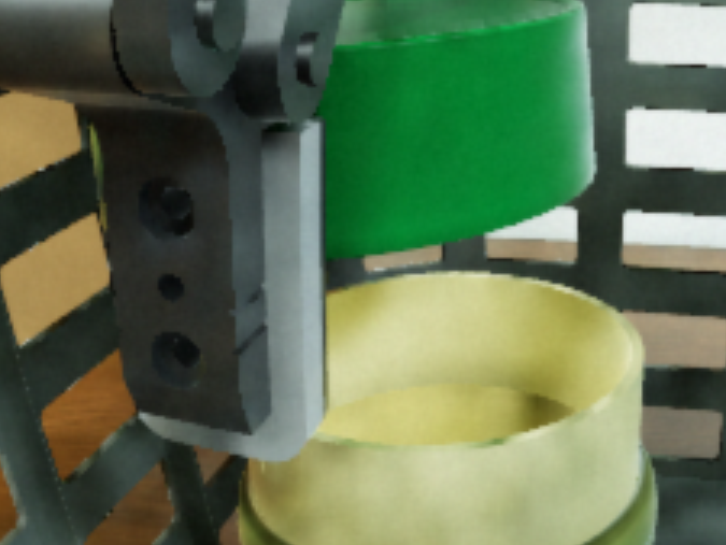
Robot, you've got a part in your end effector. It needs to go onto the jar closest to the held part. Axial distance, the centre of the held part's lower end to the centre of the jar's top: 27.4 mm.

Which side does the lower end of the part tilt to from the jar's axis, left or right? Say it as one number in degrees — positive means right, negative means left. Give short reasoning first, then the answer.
Lower end at (346, 177)
10 mm back along its center line: (340, 106)
If it were straight, that would be at (342, 106)
The difference has a component of 2.0 px left
At about 7.34 px/mm, that's 2.0 / 7.34 = 0.3 mm
Its top leans asin(0.3 / 10) = 2° that way, so its lower end points right
=> 2

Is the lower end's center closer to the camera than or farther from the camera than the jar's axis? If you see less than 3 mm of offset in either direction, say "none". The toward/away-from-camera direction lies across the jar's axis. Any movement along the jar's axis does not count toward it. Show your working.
Lower end at (346, 177), jar at (438, 345)
Gap along the axis ≈ 27.4 mm
Pushed straight on, it lands at (360, 355)
Its miss has a component of 4.1 px closer to the camera
Scale that way ≈ 2.86 px/mm
Offset = 4.1 / 2.86 = 1.4 mm
=> none

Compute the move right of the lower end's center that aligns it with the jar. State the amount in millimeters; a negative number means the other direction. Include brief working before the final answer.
Lower end at (346, 177), jar at (438, 345)
Gap along the axis ≈ 27.4 mm
Pushed straight on, it lands at (360, 355)
Its miss has a component of 78.5 px left
Scale that way ≈ 6.68 px/mm
Offset = 78.5 / 6.68 = 11.8 mm
=> 11.8
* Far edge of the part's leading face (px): (351, 125)
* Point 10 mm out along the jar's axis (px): (435, 284)
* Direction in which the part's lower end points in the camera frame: [0.04, 0.91, 0.42]
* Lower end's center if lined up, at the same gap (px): (430, 169)
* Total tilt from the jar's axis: 2°
